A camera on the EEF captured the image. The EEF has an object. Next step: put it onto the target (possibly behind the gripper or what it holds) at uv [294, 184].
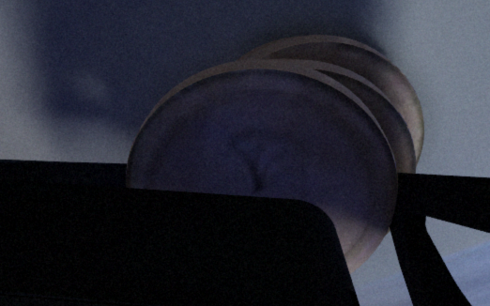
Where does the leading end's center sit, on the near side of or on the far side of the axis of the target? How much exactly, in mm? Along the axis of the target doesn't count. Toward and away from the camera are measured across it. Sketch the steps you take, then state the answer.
Leading end at (259, 181), target at (294, 184)
Gap along the axis ≈ 4.4 mm
Pushed straight on, it lands at (258, 173)
Its miss has a component of 17.0 px to the near side
Scale that way ≈ 2.65 px/mm
Offset = 17.0 / 2.65 = 6.4 mm
=> near side, 6.4 mm
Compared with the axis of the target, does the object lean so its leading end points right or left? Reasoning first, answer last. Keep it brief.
Leading end at (259, 181)
10 mm back along its center line: (258, 200)
If it were straight, that would be at (262, 201)
The difference has a component of 2.9 px left
At about 3.48 px/mm, that's 2.9 / 3.48 = 0.8 mm
Its rear end leans asin(0.8 / 10) = 5° that way, so its leading end points right
=> right
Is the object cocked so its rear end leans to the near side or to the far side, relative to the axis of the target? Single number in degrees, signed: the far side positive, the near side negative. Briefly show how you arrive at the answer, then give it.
Leading end at (259, 181)
10 mm back along its center line: (258, 200)
If it were straight, that would be at (262, 201)
The difference has a component of 1.2 px to the near side
At about 2.89 px/mm, that's 1.2 / 2.89 = 0.4 mm
Its rear end leans asin(0.4 / 10) = 2° that way, so its leading end points to the far side
=> -2
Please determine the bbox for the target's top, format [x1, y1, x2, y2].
[171, 68, 417, 277]
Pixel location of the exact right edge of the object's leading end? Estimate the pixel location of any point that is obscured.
(390, 163)
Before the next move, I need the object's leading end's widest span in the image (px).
258 px
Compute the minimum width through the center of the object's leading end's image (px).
221 px
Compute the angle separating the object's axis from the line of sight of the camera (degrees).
32°
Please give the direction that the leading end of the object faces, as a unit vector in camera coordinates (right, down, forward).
[0.07, -0.36, 0.93]
